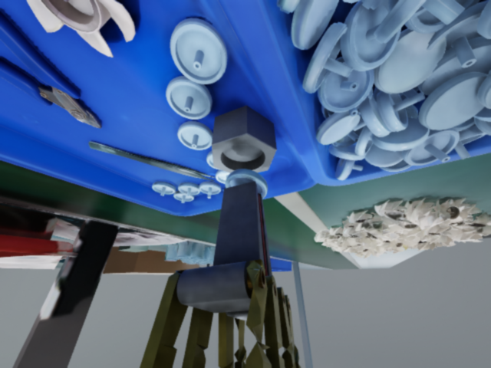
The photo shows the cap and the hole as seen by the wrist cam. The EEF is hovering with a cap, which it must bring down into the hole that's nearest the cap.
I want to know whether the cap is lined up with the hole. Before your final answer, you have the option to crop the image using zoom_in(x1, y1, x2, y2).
zoom_in(210, 140, 310, 240)
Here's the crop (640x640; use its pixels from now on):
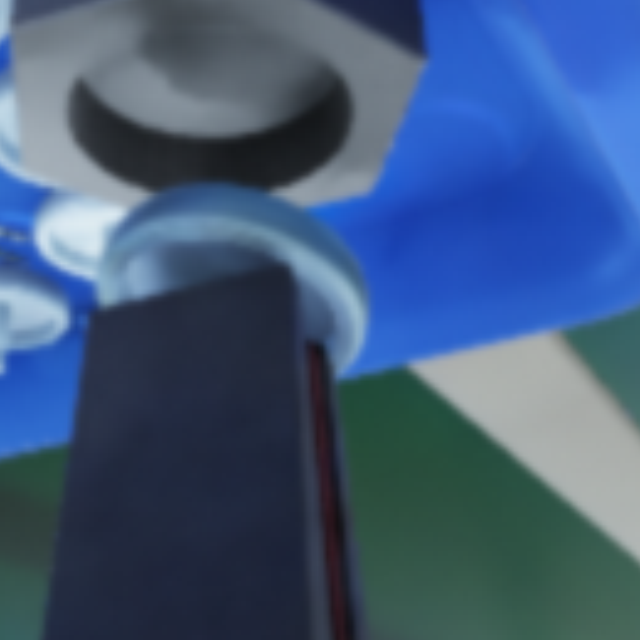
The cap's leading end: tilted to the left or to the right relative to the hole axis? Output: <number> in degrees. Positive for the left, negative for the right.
-13
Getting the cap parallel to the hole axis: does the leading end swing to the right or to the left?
Left
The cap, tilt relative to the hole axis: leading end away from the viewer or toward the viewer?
Away
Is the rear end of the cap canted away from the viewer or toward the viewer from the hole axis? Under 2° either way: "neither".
Toward
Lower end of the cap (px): [238, 275]
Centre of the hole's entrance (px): [210, 121]
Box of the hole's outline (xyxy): [66, 23, 353, 200]
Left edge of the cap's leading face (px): [115, 254]
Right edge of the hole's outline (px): [353, 121]
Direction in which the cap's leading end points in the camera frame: [0.22, -0.74, 0.64]
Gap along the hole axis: 24.1 mm
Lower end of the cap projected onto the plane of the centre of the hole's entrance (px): [236, 114]
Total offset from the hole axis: 3.8 mm
